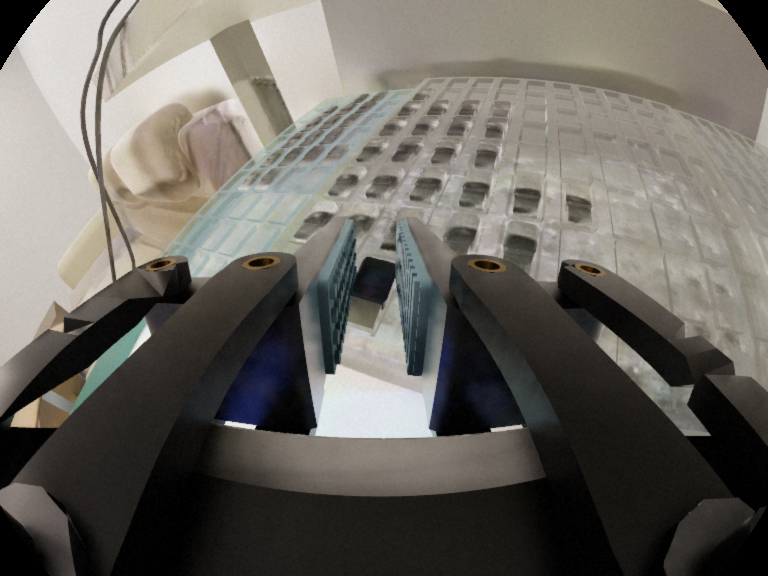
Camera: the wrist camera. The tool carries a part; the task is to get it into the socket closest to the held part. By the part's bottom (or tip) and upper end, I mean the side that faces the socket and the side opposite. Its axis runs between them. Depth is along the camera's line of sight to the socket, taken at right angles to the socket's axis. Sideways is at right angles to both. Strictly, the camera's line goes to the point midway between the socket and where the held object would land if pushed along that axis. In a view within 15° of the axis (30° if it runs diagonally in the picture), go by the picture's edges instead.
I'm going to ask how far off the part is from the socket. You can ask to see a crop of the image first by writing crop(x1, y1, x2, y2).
crop(280, 220, 480, 420)
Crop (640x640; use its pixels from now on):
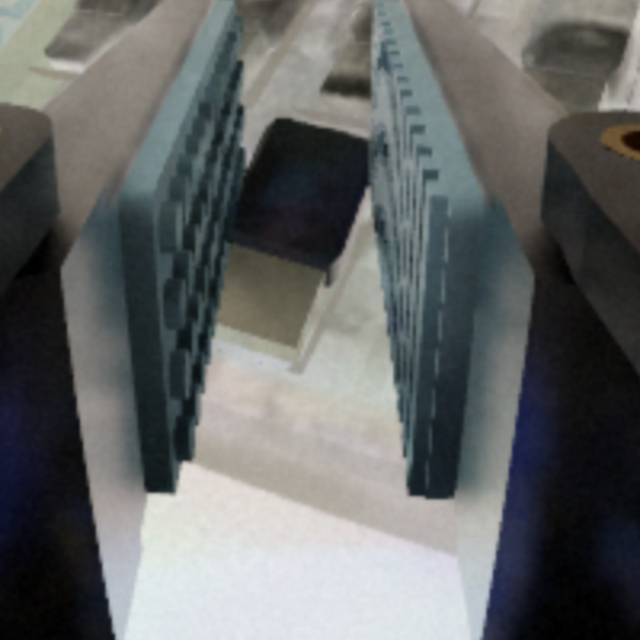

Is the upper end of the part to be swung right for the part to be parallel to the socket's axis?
no

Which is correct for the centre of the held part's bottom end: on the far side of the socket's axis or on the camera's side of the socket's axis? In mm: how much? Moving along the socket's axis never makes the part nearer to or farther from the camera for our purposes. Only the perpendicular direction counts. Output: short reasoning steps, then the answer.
Bottom at (289, 249), socket at (284, 238)
Gap along the axis ≈ 4.9 mm
Pushed straight in, it lands at (300, 271)
Its miss has a component of 37.2 px towards the camera
Scale that way ≈ 6.2 px/mm
Offset = 37.2 / 6.2 = 6.0 mm
Answer: 6.0 mm to the camera's side

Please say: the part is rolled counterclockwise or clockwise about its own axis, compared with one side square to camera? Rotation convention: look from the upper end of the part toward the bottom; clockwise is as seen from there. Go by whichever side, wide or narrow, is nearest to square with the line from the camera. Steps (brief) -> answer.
Across its bottom, its midline runs from (233, 232) to (346, 266)
Square to the camera, that would run from (229, 252) to (348, 246)
So it's rolled about 22° clockwise
Answer: clockwise

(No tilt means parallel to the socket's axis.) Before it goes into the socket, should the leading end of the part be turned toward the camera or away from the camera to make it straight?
toward

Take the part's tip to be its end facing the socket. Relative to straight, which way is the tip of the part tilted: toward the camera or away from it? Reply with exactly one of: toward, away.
away

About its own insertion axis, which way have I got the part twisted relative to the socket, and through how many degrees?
Counterclockwise, through 6 degrees.

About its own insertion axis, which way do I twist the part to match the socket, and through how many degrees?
Clockwise, through 6 degrees.

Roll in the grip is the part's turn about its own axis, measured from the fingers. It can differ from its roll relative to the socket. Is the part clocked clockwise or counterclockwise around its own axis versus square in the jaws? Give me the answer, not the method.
clockwise

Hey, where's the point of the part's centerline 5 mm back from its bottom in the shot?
(288, 227)

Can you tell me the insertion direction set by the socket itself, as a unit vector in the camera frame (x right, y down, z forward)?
[0.25, 0.58, 0.77]

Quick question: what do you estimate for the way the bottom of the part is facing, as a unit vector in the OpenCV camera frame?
[-0.01, 0.52, 0.85]

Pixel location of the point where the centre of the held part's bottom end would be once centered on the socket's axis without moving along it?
(272, 215)
